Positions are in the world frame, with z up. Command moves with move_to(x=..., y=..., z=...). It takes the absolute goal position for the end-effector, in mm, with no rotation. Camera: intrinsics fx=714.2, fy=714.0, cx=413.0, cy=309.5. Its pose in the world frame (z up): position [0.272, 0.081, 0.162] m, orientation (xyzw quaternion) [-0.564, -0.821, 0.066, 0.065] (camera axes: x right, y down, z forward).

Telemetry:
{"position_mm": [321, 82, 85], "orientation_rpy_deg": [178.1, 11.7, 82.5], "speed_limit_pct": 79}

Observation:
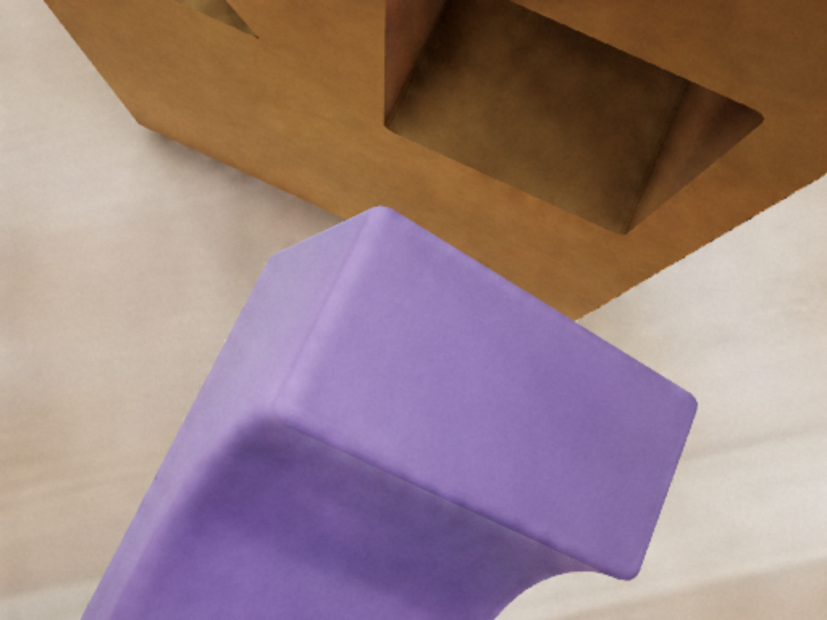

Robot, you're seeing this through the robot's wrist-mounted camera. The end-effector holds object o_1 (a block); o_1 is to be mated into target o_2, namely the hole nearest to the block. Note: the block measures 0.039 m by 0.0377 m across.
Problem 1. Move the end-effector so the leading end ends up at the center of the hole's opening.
move_to(x=295, y=82, z=83)
